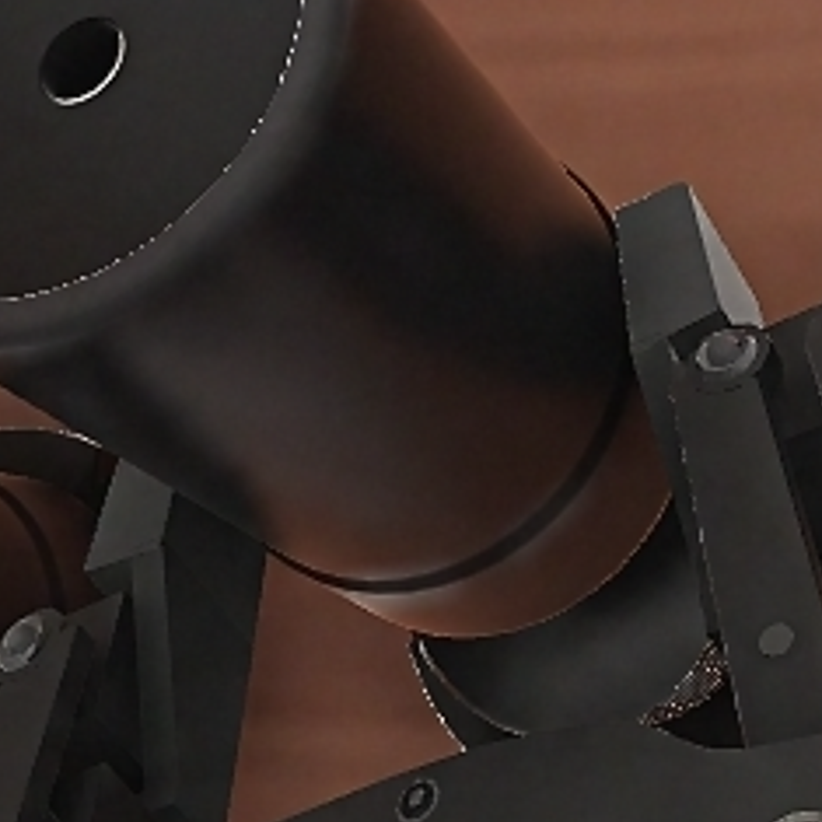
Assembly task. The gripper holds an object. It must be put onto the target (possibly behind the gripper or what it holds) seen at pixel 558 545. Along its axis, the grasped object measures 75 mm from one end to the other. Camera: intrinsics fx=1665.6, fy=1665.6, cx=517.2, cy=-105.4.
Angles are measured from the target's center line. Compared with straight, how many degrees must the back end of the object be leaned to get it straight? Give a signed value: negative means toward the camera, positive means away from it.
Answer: -8°
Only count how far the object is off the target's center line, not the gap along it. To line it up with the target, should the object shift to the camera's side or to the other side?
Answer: the camera's side
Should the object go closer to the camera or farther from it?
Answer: Closer
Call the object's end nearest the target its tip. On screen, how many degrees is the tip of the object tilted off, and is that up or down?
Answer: 9°, down
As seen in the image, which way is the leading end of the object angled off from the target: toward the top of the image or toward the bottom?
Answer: bottom
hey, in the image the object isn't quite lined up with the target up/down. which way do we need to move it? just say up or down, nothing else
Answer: down
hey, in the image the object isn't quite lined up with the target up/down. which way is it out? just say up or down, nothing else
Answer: up
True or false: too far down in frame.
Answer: False
